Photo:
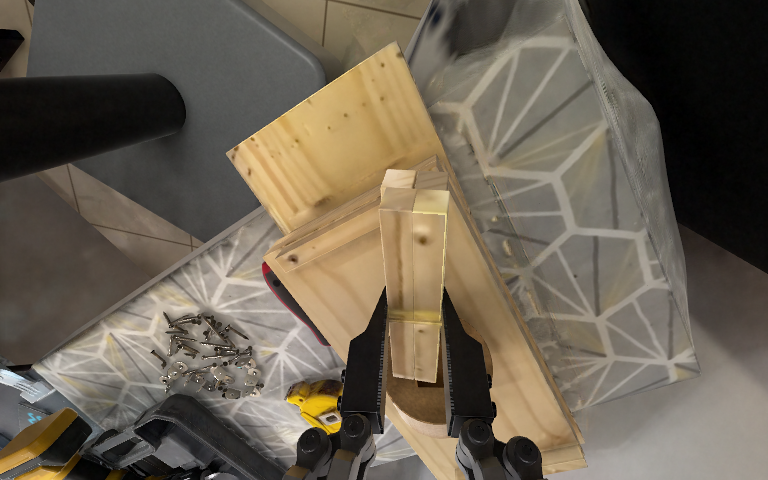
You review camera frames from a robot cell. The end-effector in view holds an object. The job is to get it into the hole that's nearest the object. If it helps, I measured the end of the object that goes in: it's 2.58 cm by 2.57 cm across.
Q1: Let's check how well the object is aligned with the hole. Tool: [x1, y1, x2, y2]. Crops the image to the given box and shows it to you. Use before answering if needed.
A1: [350, 230, 560, 440]
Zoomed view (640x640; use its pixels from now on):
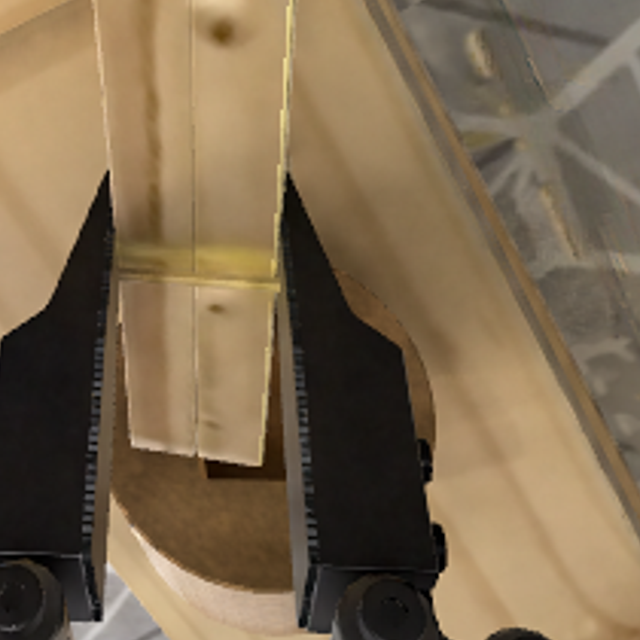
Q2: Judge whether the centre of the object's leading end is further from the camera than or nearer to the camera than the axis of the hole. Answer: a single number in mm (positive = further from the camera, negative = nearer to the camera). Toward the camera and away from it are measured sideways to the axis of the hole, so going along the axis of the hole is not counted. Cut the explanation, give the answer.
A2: 1.7
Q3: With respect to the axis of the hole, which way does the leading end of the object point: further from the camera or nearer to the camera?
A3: Nearer
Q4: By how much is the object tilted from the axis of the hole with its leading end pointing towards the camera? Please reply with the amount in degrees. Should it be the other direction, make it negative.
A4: 10
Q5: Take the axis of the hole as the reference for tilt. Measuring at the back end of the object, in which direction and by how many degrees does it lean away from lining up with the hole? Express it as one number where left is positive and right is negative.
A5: -7°
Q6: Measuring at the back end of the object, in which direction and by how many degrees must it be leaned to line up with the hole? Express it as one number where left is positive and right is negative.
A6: +7°
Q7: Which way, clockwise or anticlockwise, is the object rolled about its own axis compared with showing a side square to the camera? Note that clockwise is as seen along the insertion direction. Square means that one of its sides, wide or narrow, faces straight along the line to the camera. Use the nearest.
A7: Clockwise
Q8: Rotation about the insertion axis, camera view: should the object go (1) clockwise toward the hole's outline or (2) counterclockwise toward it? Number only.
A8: 2
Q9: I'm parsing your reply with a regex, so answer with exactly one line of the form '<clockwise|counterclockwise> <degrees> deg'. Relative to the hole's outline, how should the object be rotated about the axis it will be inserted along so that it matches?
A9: counterclockwise 7 deg
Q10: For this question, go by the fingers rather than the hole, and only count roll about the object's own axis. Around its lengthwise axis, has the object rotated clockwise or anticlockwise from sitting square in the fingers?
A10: Clockwise
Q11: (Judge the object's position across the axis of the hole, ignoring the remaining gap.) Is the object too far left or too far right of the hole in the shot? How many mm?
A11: Left, 10.8 mm
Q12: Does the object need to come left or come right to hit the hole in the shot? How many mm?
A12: Right, 10.8 mm
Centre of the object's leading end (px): (198, 391)
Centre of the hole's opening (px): (259, 403)
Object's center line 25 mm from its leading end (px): (198, 314)
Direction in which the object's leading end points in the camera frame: [0.06, 0.75, 0.66]
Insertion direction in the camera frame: [0.16, 0.60, 0.78]
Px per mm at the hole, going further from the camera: 5.3
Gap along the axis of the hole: 7.6 mm
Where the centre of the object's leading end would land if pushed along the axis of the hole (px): (201, 404)
